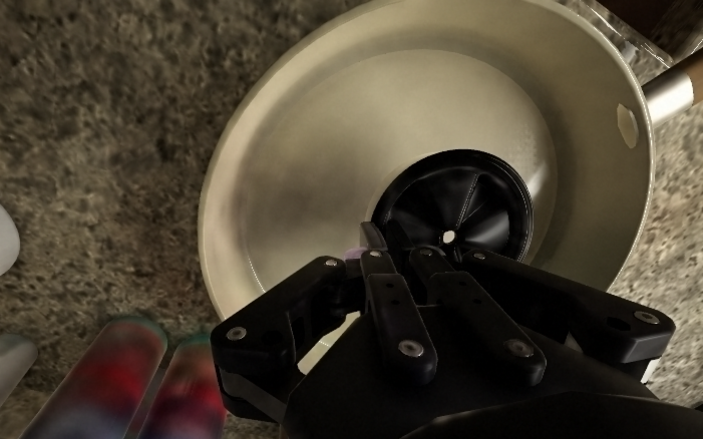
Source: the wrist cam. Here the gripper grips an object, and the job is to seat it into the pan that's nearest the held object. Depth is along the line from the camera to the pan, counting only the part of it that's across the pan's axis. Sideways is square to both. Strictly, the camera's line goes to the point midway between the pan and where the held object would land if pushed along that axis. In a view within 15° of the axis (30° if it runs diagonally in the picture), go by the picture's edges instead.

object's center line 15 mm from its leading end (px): (443, 234)
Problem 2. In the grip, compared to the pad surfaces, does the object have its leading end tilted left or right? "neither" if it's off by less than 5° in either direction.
neither
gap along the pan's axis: 3.5 mm
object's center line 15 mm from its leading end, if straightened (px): (443, 236)
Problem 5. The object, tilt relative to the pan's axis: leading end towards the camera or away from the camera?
away
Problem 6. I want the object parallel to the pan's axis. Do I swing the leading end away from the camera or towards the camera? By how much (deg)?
4° towards
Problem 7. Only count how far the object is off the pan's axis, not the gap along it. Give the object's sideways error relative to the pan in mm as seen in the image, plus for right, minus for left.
+16.4 mm
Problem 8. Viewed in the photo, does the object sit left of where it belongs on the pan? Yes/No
No
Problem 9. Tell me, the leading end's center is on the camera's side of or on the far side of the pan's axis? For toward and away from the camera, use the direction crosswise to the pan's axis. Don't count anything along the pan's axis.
camera's side
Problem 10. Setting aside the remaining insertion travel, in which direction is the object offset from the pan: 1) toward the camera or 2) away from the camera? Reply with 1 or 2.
1
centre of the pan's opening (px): (425, 257)
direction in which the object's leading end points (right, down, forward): [-0.03, -0.36, 0.93]
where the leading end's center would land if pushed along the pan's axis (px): (431, 223)
